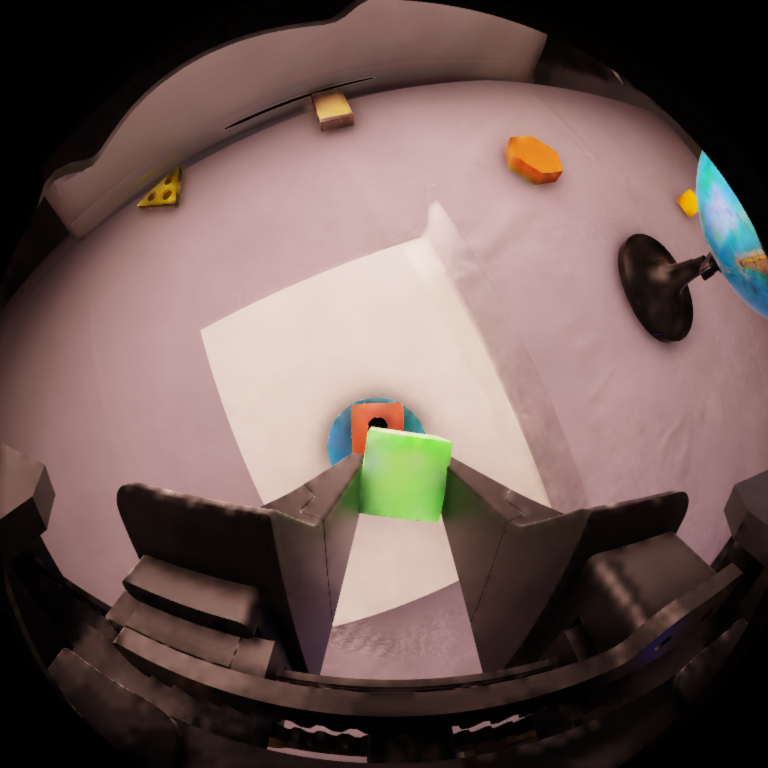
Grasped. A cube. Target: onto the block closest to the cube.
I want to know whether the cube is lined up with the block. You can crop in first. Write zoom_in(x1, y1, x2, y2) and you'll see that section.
zoom_in(280, 340, 480, 540)
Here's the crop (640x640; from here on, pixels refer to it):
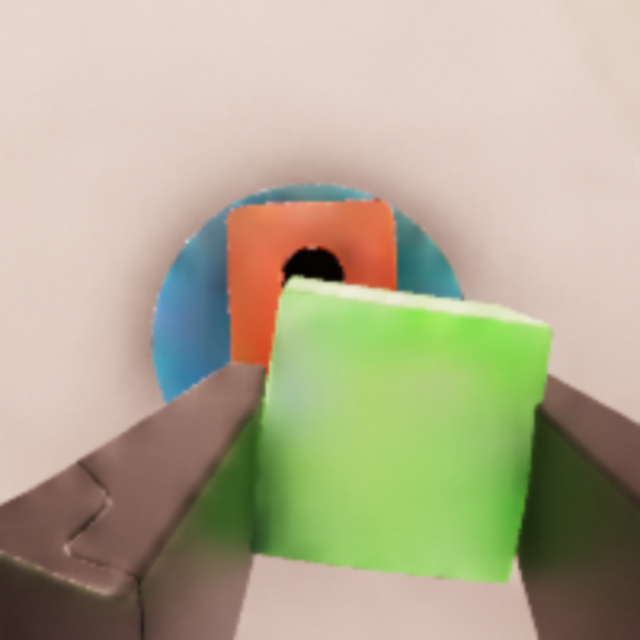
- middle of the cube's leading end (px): x=381, y=398
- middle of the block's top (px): x=315, y=343
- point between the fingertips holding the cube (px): x=366, y=414
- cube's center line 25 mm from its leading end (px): x=397, y=439
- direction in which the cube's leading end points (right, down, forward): [-0.01, 0.09, 1.00]
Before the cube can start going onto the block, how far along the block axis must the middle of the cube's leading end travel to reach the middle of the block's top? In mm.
Unclear from nearly end-on: roughly 26 to 43 mm. A look from the side would help.
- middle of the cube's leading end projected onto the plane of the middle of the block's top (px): x=368, y=372
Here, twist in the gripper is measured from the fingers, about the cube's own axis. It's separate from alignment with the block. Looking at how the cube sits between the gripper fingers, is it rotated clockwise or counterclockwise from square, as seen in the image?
Clockwise
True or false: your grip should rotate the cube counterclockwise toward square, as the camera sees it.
True
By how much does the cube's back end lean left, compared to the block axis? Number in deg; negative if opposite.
1
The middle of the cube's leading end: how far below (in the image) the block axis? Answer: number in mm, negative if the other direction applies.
4.4
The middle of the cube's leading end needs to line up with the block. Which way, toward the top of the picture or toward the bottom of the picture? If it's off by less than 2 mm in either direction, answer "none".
up
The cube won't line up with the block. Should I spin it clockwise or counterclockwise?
Spin it 11° counterclockwise.
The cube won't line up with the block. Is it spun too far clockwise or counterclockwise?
It's spun 11° too far clockwise.
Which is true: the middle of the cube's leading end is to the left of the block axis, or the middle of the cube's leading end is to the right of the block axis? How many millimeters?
right, 8.1 mm
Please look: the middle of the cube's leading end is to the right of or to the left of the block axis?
right
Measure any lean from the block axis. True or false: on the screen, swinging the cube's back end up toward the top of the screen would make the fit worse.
False
